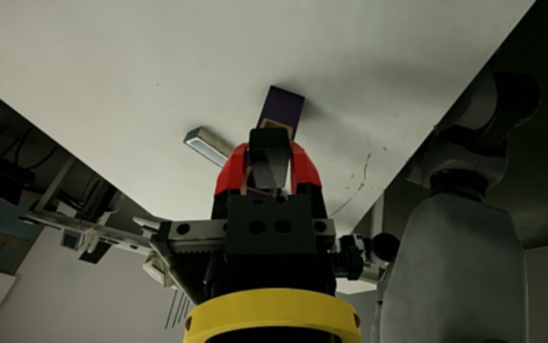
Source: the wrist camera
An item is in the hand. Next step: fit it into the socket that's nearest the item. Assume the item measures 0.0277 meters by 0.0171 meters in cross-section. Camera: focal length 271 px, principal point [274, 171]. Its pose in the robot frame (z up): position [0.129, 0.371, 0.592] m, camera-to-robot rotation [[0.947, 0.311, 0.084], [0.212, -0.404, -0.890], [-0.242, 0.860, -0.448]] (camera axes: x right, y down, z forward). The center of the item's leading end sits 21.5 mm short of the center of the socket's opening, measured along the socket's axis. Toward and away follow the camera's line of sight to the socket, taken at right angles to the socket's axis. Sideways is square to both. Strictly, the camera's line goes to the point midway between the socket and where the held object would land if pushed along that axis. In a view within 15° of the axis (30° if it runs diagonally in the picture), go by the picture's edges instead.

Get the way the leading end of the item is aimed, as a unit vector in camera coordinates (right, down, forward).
[-0.01, 0.34, 0.94]
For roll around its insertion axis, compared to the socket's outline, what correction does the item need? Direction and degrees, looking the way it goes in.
Clockwise 17°
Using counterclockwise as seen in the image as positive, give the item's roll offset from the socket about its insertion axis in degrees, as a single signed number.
17
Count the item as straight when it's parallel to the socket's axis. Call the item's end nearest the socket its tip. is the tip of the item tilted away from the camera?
yes
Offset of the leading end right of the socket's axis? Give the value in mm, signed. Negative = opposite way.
8
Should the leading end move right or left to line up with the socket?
Left
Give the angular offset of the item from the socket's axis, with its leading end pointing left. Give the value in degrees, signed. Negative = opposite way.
-9
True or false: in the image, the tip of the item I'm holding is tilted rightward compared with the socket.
True
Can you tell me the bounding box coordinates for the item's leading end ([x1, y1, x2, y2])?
[256, 171, 283, 189]
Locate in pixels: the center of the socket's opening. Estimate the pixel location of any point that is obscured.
[261, 181]
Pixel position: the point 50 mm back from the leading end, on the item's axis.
[269, 160]
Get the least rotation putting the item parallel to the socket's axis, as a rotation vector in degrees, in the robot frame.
[-7, 0, -10]
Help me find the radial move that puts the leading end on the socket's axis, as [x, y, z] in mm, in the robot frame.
[-6.8, 0.0, -6.0]
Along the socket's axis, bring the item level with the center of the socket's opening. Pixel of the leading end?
[265, 188]
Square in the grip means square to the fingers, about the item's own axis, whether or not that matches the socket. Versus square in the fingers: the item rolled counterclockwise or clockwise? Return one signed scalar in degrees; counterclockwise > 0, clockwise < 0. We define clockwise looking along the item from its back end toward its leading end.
1
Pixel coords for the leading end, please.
[269, 180]
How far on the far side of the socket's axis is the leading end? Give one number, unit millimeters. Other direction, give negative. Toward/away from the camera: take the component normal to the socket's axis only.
-5
